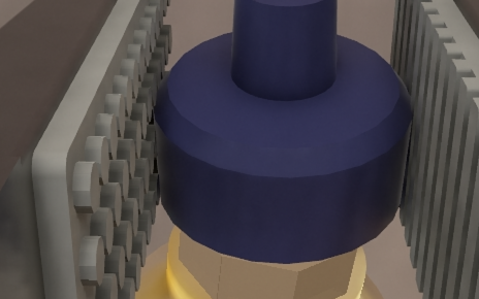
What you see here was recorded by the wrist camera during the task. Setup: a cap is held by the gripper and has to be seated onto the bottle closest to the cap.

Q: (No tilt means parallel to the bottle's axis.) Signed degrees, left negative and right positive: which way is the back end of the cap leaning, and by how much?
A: -5.9°
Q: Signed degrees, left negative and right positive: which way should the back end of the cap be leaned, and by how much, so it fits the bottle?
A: +5.9°
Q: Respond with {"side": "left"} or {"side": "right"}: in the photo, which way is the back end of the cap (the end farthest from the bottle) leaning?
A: {"side": "left"}
